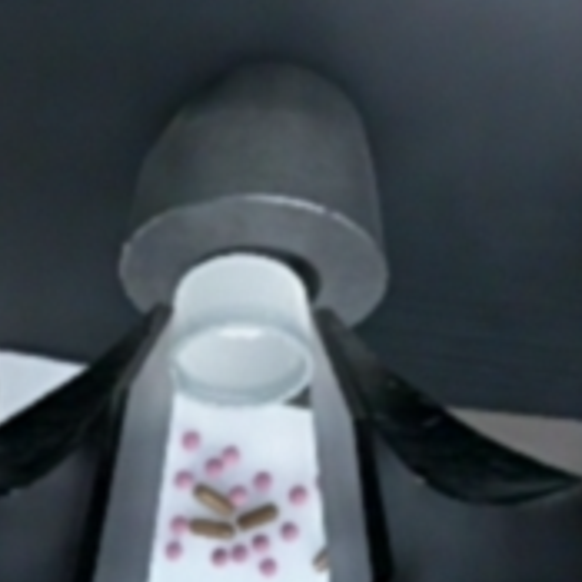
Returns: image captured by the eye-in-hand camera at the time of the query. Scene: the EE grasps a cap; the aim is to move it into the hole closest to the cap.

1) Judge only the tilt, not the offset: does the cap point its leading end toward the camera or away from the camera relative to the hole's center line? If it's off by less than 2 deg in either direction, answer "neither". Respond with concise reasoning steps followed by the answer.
If it were straight, the cap would be seen about 57° from end-on
It's seen about 49° from end-on
Its rear end leans 57 - 49 = 8° toward the camera, so its leading end points away from the camera
Final answer: Away

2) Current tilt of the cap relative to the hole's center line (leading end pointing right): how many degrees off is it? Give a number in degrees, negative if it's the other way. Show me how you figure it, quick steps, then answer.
Leading end at (240, 297)
20 mm back along its center line: (239, 367)
If it were straight, that would be at (236, 374)
The difference has a component of 2.6 px right
At about 4.58 px/mm, that's 2.6 / 4.58 = 0.6 mm
Its rear end leans asin(0.6 / 20) = 2° that way, so its leading end points left
Final answer: -2
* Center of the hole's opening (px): (253, 286)
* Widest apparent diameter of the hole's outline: 135 px
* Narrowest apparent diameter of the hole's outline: 75 px
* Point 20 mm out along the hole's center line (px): (250, 360)
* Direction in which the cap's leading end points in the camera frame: [-0.02, -0.65, 0.76]
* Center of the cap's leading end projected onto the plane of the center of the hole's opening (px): (241, 285)
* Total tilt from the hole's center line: 9 deg
